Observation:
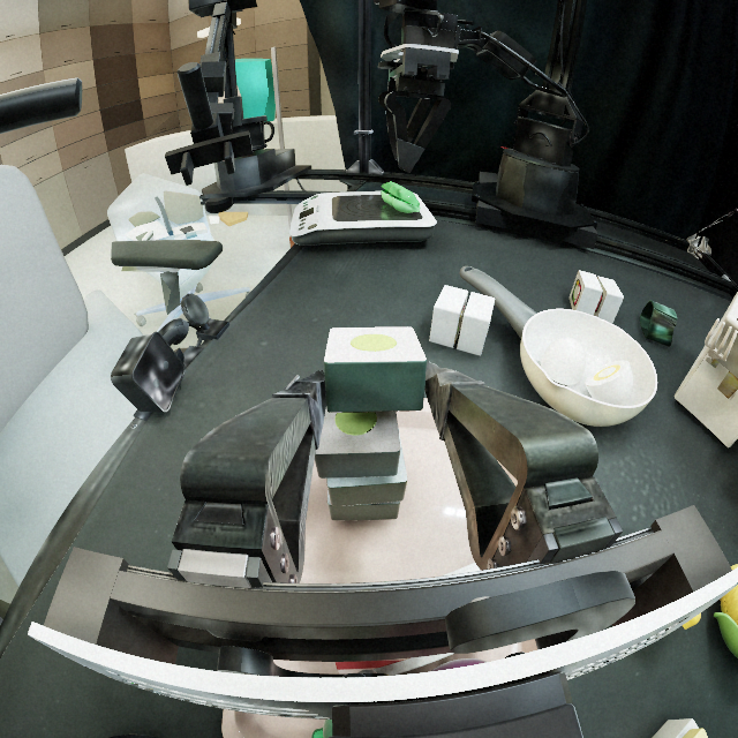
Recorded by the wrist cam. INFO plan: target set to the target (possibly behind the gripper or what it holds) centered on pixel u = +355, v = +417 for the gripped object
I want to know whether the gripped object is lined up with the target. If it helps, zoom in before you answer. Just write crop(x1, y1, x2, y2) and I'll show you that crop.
crop(240, 280, 470, 510)
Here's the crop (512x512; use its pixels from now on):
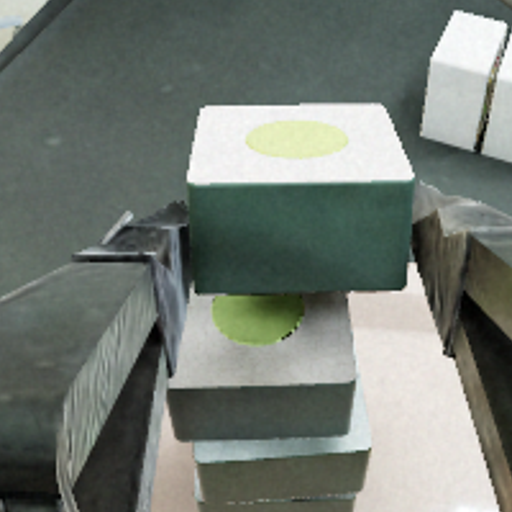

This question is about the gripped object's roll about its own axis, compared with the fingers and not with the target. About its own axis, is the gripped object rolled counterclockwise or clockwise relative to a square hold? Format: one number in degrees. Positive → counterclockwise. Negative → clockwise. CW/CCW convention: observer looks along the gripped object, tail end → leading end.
-0.9

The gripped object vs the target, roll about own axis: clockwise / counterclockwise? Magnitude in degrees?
0.8 deg clockwise

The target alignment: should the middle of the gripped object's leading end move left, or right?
left

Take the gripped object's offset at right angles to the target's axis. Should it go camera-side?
Yes.

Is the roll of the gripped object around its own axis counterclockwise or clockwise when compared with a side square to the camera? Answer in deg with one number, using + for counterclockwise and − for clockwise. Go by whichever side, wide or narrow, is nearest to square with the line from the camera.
2.6

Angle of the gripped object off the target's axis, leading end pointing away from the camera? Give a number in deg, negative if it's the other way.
-18.2

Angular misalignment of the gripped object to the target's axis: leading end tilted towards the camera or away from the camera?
towards

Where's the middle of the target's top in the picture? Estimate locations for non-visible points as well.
(257, 307)

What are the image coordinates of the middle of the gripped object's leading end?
(296, 243)

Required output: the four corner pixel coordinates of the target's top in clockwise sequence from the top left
(169, 241), (341, 236), (359, 382), (160, 388)

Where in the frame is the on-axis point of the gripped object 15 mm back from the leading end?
(296, 170)

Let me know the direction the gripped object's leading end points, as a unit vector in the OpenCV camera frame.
[0.00, 0.90, 0.43]

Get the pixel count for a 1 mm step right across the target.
5.0

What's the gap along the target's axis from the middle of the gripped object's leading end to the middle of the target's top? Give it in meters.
0.015 m

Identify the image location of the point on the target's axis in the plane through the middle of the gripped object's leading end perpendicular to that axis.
(255, 257)
